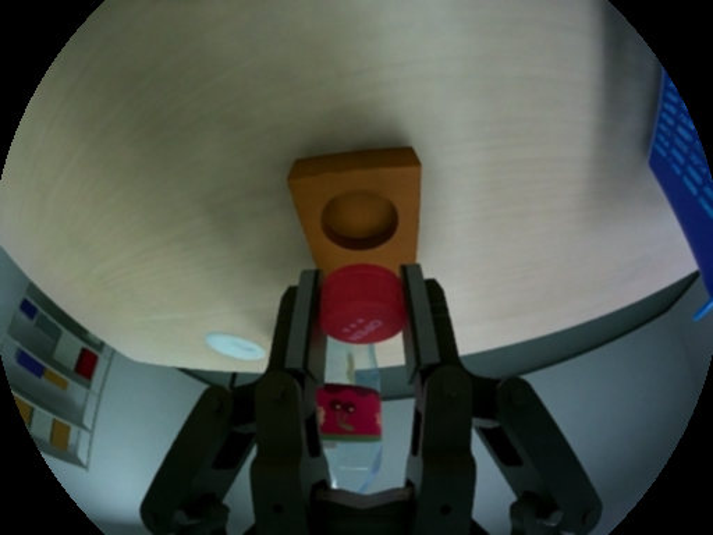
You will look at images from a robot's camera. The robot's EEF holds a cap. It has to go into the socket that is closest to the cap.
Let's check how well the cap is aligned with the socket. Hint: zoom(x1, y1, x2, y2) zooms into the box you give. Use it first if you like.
zoom(270, 130, 490, 350)
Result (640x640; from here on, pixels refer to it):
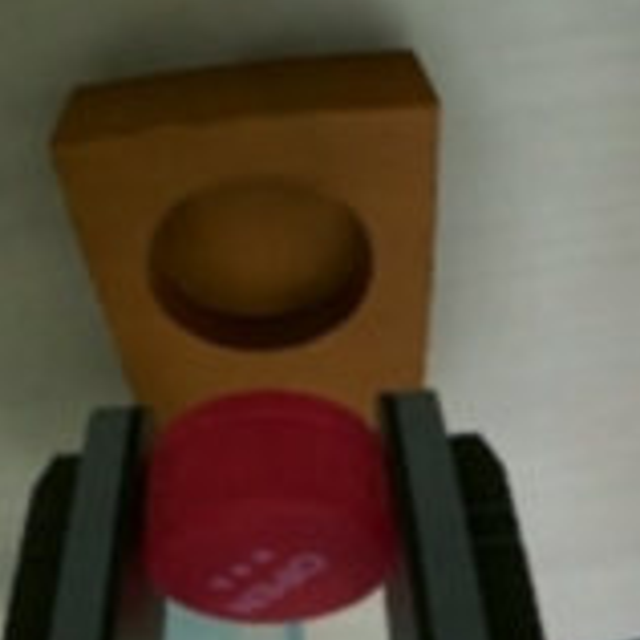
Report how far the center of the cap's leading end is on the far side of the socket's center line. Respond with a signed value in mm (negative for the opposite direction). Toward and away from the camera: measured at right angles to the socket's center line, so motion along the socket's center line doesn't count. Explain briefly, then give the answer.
Leading end at (267, 468), socket at (260, 271)
Gap along the axis ≈ 34.8 mm
Pushed straight in, it lands at (262, 285)
Its miss has a component of 13.7 px farther from the camera
Scale that way ≈ 5.01 px/mm
Offset = 13.7 / 5.01 = 2.7 mm
Final answer: 2.7
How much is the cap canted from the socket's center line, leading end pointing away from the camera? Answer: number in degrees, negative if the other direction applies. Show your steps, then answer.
Leading end at (267, 468)
10 mm back along its center line: (268, 538)
If it were straight, that would be at (269, 539)
The difference has a component of 0.7 px closer to the camera
At about 4.36 px/mm, that's 0.7 / 4.36 = 0.2 mm
Its rear end leans asin(0.2 / 10) = 1° that way, so its leading end points farther from the camera
Final answer: 1
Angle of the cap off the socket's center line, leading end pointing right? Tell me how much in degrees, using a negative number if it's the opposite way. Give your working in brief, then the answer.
Leading end at (267, 468)
10 mm back along its center line: (268, 538)
If it were straight, that would be at (269, 539)
The difference has a component of 0.4 px left
At about 8.71 px/mm, that's 0.4 / 8.71 = 0.0 mm
Its rear end leans asin(0.0 / 10) = 0° that way
Final answer: 0
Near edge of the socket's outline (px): (257, 173)
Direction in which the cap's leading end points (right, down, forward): [0.00, -0.74, 0.67]
